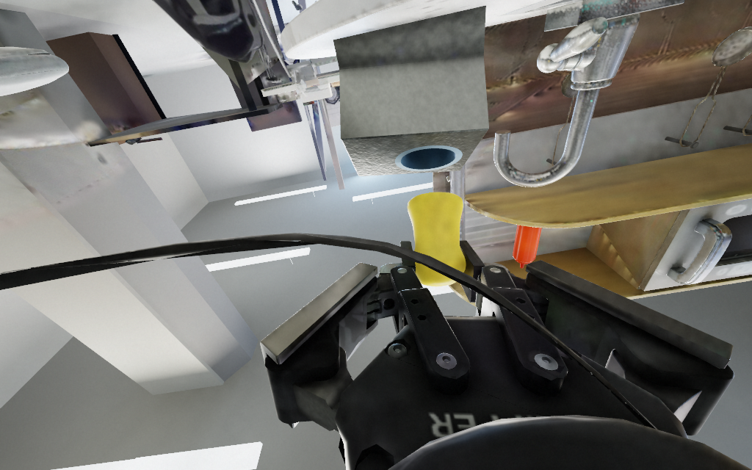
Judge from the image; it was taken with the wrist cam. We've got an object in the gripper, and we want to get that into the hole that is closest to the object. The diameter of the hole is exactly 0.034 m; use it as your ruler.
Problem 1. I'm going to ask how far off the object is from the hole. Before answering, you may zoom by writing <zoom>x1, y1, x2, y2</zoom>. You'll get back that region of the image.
<zoom>310, 90, 550, 330</zoom>
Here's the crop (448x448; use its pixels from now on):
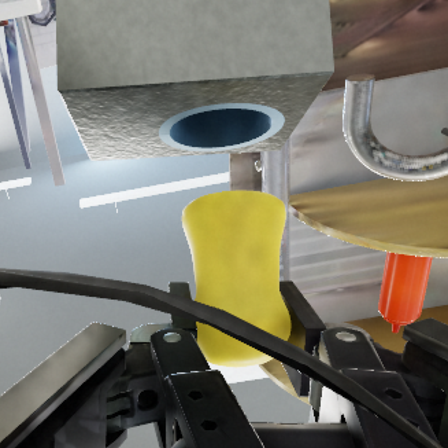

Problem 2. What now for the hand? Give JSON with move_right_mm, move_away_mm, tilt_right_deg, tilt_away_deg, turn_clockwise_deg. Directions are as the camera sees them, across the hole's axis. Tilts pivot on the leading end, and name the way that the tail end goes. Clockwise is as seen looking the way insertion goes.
{"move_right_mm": -2.7, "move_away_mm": -0.3, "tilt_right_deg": 0, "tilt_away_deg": 7, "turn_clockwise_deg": 0}
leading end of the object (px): [231, 207]
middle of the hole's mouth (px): [219, 130]
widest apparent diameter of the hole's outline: 103 px
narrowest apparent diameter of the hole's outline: 38 px
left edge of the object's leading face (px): [181, 210]
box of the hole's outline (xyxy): [169, 108, 272, 147]
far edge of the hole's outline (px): [220, 147]
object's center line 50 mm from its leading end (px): [239, 360]
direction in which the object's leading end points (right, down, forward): [0.00, -0.98, 0.21]

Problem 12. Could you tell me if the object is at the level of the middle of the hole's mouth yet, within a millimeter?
no
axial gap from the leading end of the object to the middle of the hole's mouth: 26.6 mm
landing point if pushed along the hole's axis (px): [227, 129]
